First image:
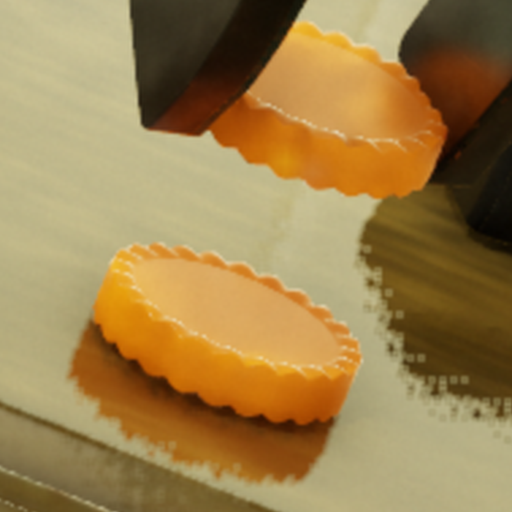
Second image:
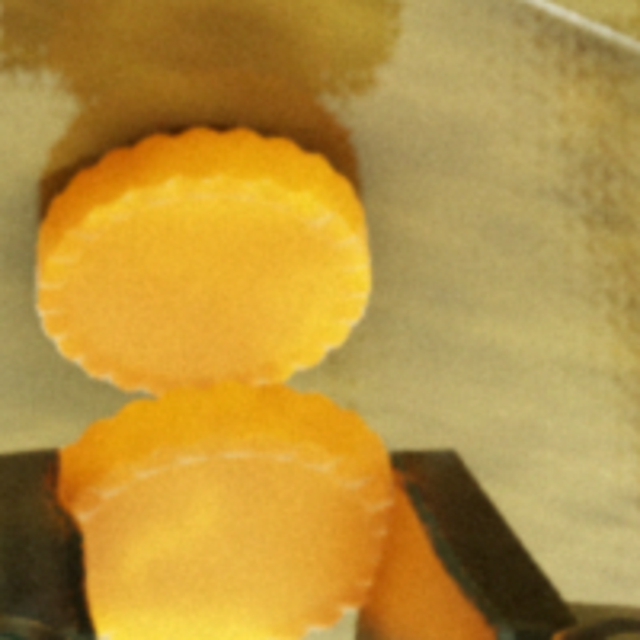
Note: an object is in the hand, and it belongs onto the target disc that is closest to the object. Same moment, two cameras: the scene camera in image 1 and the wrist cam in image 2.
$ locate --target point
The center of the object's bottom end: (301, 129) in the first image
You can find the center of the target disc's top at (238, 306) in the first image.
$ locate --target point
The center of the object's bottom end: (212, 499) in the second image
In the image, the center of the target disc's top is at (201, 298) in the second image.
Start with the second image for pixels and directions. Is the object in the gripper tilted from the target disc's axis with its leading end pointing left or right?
left

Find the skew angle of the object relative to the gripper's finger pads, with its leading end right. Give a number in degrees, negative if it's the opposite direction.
-1

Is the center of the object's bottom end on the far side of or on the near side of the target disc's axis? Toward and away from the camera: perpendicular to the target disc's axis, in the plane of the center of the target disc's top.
far side

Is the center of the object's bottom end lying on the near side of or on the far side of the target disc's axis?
far side

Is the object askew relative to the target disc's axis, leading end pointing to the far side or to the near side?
far side

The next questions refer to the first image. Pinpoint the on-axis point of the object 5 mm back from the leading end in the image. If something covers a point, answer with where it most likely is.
(316, 92)

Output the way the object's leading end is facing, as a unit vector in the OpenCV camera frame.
[-0.35, 0.84, 0.41]

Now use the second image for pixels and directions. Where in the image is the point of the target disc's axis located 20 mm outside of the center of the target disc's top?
(209, 464)

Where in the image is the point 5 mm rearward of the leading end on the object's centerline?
(218, 542)

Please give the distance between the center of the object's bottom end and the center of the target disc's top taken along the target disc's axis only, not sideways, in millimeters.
23

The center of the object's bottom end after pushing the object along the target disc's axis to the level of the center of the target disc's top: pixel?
(203, 310)

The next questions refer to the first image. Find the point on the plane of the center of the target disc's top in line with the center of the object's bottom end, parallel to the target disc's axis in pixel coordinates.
(231, 299)
